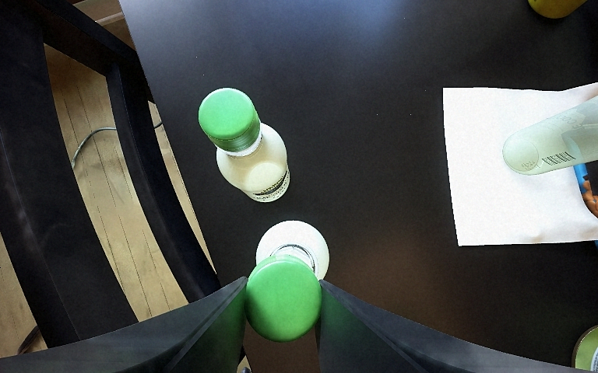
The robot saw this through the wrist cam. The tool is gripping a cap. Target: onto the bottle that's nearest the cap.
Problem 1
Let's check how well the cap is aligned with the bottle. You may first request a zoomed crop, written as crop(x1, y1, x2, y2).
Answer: crop(210, 200, 350, 340)
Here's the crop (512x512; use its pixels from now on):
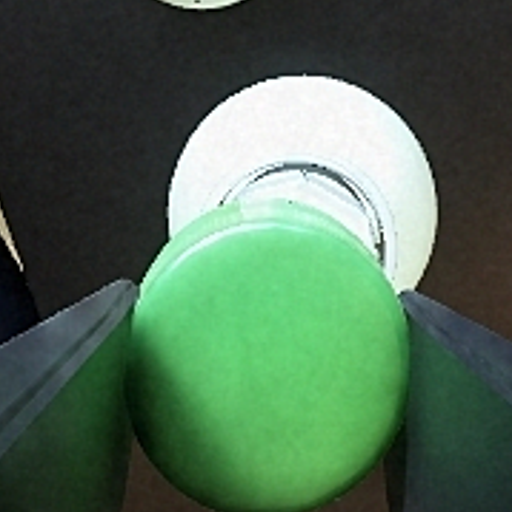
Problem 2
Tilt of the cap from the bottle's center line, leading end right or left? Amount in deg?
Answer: left, 5°
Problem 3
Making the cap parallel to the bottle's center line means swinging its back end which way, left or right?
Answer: left
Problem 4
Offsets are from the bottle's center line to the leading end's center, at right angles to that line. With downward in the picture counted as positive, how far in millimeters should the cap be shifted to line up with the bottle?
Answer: -3.7 mm
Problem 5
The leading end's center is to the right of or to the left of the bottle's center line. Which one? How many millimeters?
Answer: left, 2.5 mm
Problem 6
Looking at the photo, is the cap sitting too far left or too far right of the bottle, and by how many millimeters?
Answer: Too far left, 2.5 mm
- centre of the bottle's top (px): (291, 270)
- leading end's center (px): (264, 325)
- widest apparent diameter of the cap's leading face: 265 px
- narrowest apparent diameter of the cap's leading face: 252 px
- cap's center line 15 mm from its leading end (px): (269, 363)
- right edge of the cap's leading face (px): (390, 323)
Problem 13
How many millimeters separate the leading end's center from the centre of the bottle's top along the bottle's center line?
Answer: Unclear from nearly end-on: roughly 6 to 19 mm. A side view would help.
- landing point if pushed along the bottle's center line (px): (269, 304)
